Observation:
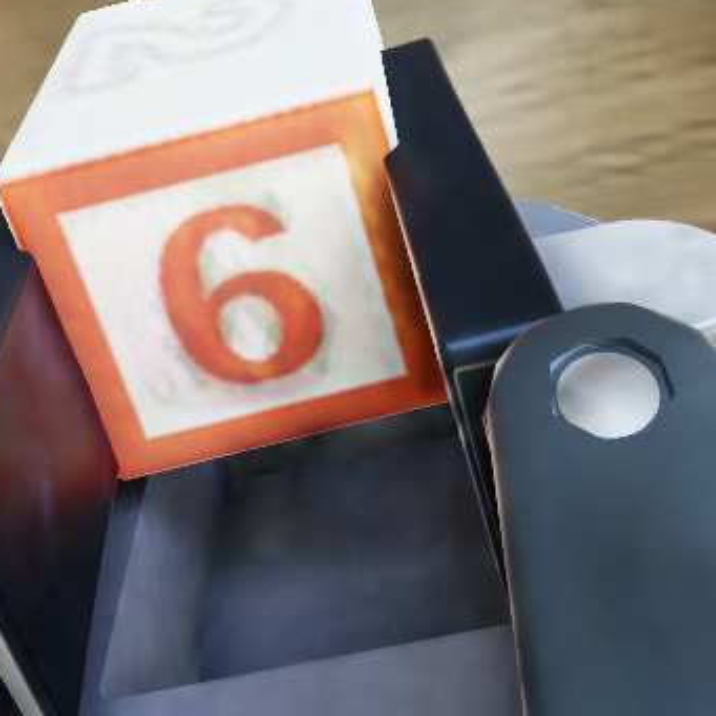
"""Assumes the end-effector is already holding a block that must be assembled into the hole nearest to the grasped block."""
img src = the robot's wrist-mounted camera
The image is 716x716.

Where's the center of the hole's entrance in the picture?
(334, 449)

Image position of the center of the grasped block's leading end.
(291, 313)

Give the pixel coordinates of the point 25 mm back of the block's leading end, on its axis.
(217, 84)

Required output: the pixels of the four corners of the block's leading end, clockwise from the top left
(163, 246), (421, 183), (471, 407), (114, 489)

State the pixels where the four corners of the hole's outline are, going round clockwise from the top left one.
(178, 343), (497, 277), (581, 616), (96, 701)

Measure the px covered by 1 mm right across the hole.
12.0

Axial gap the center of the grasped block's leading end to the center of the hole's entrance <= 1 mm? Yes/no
no

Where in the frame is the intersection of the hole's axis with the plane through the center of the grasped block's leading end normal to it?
(318, 397)

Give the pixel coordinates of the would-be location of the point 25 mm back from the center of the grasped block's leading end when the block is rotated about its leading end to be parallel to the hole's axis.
(219, 79)

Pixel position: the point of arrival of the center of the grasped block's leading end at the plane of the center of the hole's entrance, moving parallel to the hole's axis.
(305, 359)

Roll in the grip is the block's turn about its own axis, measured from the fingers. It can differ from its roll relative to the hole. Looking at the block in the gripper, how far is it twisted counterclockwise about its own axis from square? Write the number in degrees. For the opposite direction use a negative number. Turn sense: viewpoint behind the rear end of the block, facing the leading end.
-3

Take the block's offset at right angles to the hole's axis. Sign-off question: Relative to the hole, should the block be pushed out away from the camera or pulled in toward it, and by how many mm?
In toward the camera, 11.6 mm

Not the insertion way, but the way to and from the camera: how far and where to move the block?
11.6 mm closer to the camera

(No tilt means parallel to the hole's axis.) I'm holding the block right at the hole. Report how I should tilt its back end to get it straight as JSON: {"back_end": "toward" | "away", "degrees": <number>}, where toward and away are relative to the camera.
{"back_end": "away", "degrees": 2}

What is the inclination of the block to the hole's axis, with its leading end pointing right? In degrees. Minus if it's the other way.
1

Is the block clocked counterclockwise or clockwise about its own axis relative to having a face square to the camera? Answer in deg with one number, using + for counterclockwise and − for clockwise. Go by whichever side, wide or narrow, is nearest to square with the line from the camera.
-13

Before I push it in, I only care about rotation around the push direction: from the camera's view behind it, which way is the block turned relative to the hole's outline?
Counterclockwise

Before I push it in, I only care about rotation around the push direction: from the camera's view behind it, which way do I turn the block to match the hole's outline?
Clockwise

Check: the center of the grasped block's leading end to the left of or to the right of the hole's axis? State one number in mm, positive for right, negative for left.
-0.1
